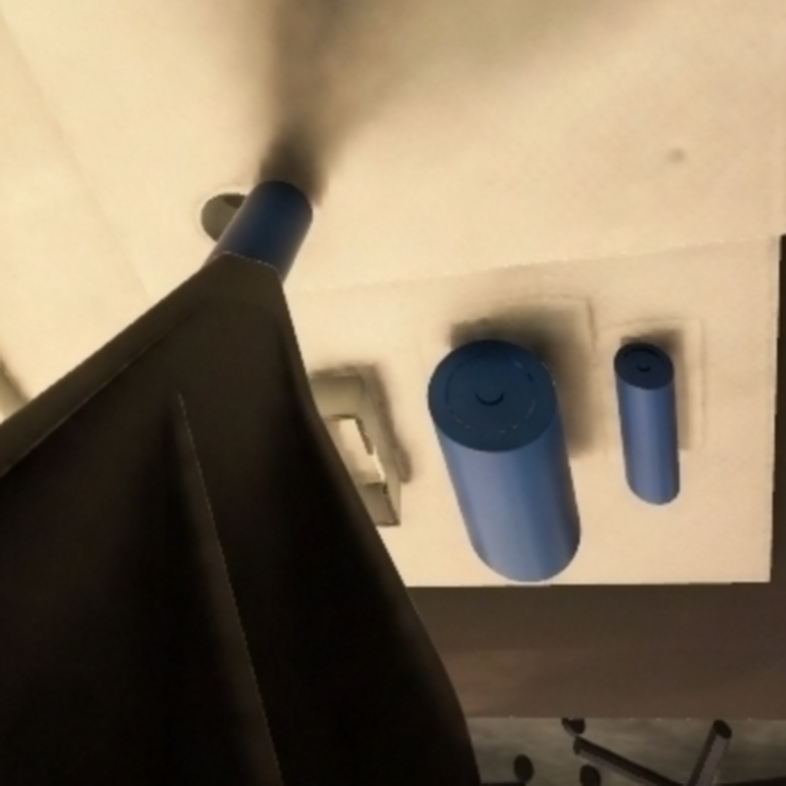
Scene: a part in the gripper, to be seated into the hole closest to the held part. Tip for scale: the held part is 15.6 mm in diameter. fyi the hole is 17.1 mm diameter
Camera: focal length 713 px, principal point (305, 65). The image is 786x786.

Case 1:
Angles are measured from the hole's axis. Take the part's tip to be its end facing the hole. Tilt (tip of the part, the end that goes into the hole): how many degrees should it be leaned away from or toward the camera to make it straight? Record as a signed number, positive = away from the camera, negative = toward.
-5°
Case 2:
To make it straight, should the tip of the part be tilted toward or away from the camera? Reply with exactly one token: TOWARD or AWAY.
TOWARD
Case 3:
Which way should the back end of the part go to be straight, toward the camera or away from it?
Away from the camera, by 5°.
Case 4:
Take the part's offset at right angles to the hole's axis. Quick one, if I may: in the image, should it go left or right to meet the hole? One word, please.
left
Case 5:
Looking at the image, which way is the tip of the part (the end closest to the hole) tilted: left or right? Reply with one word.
right
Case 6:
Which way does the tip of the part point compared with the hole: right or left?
Right
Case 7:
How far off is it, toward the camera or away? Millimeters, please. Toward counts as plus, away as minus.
+10.2 mm
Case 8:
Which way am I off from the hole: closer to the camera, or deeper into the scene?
Closer to the camera.
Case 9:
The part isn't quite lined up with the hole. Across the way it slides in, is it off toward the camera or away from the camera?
toward
